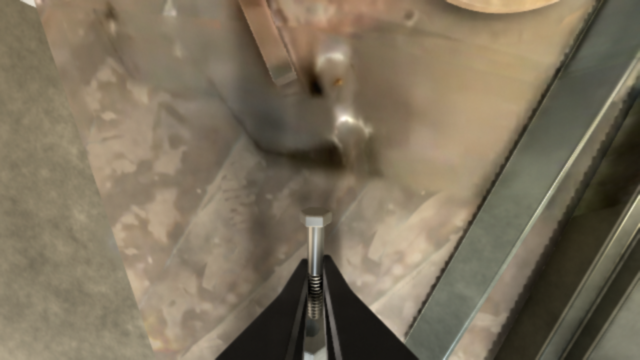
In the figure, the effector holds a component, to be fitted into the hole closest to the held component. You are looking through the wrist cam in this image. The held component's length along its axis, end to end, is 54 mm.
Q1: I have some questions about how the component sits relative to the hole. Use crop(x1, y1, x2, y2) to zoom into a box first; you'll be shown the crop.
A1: crop(250, 250, 350, 350)
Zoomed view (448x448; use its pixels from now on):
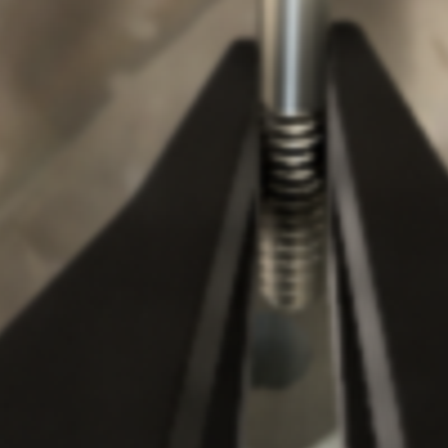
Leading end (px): (294, 285)
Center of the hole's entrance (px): (265, 349)
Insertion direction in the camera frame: [-0.09, 0.98, 0.18]
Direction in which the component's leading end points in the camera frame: [0.00, 0.98, 0.19]
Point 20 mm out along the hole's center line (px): (281, 193)
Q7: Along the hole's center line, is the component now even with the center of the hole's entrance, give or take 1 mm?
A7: No
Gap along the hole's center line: 8.3 mm
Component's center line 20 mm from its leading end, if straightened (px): (310, 125)
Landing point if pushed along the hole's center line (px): (287, 349)
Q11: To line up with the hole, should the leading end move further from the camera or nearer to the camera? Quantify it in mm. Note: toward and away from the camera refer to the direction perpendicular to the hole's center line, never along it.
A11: Nearer, 0.4 mm
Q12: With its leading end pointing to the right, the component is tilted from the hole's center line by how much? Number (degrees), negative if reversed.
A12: 5.2
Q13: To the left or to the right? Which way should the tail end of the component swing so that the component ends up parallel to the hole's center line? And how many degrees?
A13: Right, 5.2°
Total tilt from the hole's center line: 5.3°
